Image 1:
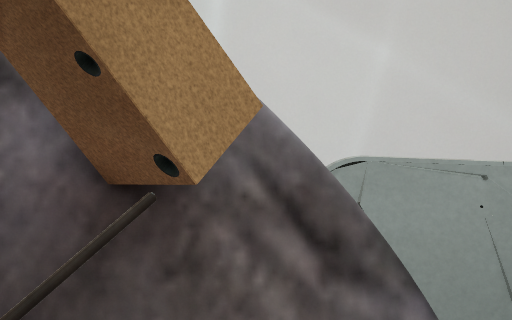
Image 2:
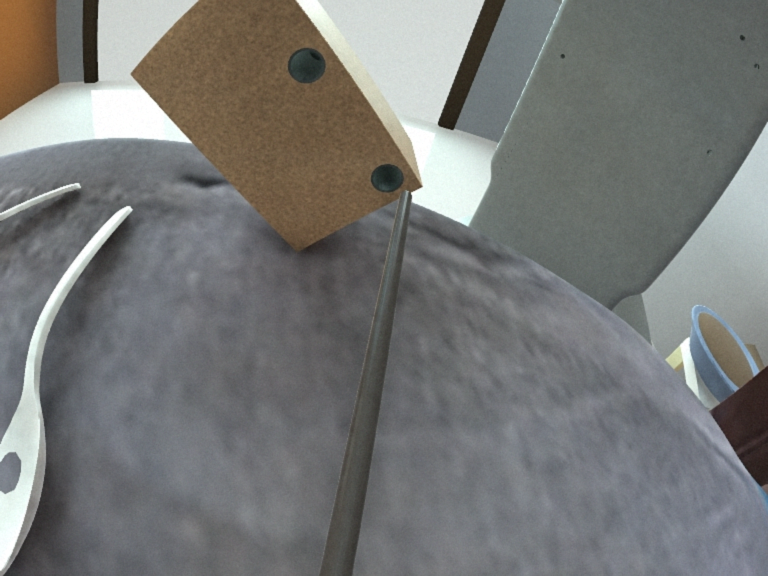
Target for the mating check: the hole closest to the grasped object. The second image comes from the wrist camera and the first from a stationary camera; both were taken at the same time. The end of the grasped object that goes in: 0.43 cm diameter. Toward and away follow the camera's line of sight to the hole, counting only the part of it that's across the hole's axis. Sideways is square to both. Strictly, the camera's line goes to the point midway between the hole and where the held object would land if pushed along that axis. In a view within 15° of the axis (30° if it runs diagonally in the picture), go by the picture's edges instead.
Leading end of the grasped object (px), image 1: (154, 195)
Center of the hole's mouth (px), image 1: (166, 165)
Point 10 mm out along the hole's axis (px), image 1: (149, 184)
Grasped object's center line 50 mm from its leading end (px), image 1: (46, 287)
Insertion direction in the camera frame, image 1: [0.56, -0.68, 0.47]
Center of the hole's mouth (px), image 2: (387, 178)
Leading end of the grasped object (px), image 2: (406, 194)
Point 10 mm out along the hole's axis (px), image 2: (388, 193)
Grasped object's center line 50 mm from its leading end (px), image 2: (384, 316)
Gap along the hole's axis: 13.9 mm
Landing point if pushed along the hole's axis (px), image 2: (402, 174)
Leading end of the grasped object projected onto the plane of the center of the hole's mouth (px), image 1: (177, 168)
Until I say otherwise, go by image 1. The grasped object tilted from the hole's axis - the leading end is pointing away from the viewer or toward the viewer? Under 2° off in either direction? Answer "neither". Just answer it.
Toward
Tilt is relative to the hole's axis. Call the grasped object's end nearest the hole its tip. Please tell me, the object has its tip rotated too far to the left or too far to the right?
Too far to the right.
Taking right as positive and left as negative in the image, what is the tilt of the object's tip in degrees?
8°
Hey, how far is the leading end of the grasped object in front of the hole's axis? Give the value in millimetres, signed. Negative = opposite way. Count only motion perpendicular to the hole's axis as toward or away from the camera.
4.5
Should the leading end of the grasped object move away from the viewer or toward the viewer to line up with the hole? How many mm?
Away, 4.5 mm
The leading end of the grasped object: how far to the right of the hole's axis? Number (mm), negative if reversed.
3.6
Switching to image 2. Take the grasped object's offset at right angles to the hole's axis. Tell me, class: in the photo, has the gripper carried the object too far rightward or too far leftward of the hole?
It has carried it too far rightward.
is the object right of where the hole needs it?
yes
